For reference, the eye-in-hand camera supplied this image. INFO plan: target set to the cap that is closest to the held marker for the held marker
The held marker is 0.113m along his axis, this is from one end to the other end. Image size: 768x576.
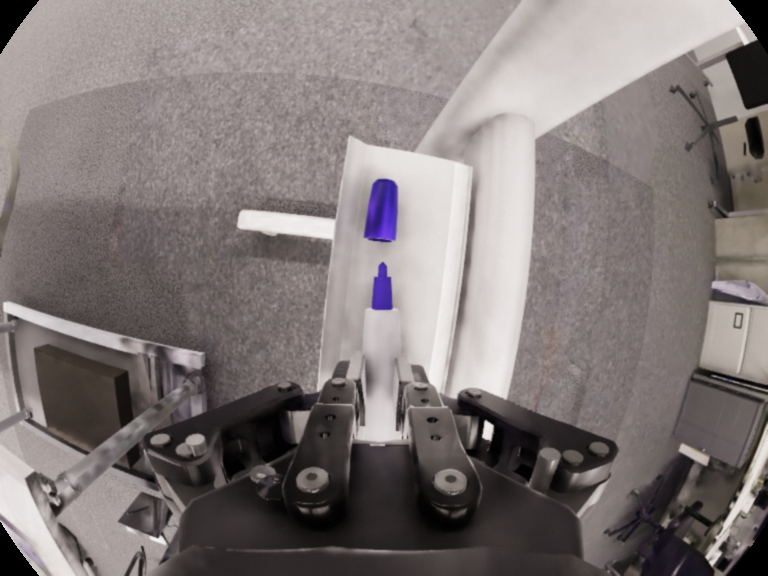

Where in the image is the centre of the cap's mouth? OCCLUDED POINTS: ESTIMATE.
(379, 240)
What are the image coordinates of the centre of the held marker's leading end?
(382, 261)
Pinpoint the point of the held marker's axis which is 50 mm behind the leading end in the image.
(381, 366)
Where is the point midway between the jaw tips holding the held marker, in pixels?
(381, 369)
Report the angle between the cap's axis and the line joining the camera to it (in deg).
84°
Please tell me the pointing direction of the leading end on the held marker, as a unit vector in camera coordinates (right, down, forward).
[0.01, -1.00, -0.05]
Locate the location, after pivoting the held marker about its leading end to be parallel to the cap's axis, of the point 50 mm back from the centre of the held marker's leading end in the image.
(372, 366)
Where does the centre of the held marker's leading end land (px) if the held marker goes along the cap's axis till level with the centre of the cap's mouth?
(384, 240)
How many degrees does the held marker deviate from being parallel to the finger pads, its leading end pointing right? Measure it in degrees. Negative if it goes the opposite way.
0
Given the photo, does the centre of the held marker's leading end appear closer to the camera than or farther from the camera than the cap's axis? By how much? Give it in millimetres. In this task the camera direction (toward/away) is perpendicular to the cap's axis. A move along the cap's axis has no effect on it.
Hard to tell from this view: somewhere between 12.0 mm closer and 6.0 mm farther. I'd look again from closer, or from another side.
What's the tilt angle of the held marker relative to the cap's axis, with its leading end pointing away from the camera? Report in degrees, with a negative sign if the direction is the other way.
0
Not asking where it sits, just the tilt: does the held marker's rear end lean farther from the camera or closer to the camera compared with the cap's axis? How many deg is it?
0°
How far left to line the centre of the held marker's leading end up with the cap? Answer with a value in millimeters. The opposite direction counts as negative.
2.4
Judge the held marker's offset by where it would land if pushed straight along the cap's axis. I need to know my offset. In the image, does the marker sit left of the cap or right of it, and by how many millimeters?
Right of it, 2.4 mm
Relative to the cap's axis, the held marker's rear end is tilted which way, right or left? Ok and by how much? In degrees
Right, 5°
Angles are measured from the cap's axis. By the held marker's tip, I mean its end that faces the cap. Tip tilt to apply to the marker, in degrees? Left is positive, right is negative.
-5°
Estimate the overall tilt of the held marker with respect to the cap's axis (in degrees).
5°
